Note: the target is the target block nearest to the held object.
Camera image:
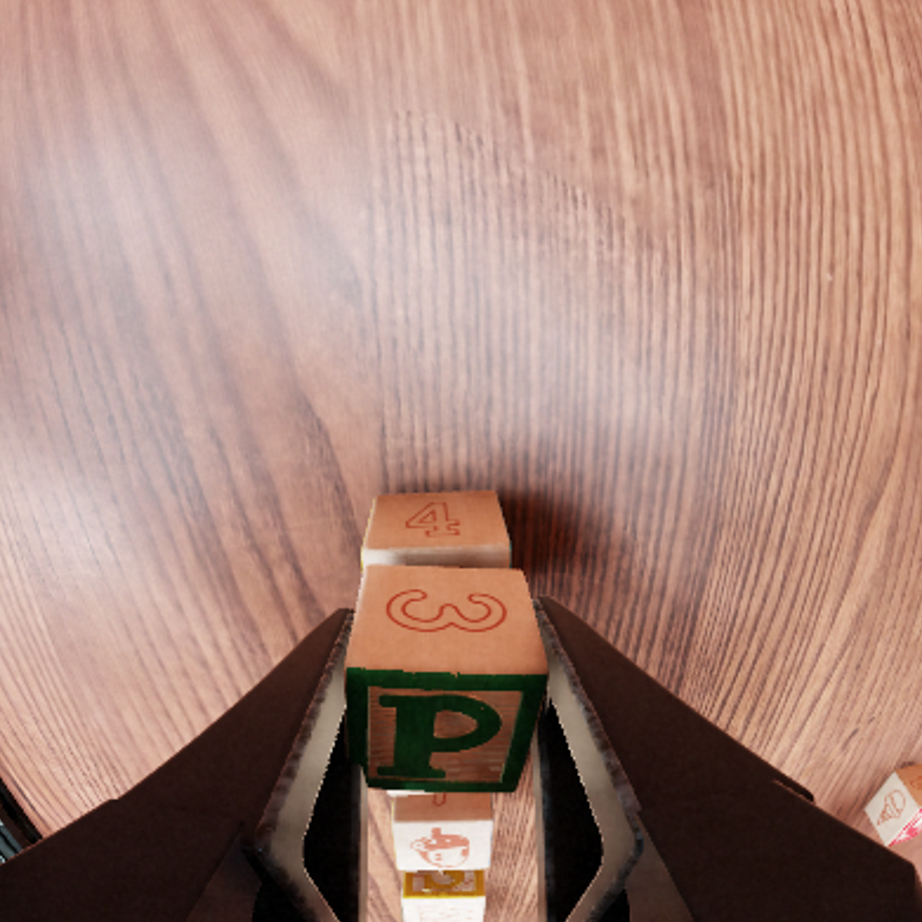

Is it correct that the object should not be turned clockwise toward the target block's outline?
Yes
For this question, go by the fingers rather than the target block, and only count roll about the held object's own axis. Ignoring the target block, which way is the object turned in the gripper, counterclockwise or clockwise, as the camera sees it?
It's turned clockwise in the gripper.
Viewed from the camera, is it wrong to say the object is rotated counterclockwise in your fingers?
Yes
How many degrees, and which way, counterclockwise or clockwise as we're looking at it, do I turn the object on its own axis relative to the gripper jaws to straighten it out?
6 degrees counterclockwise
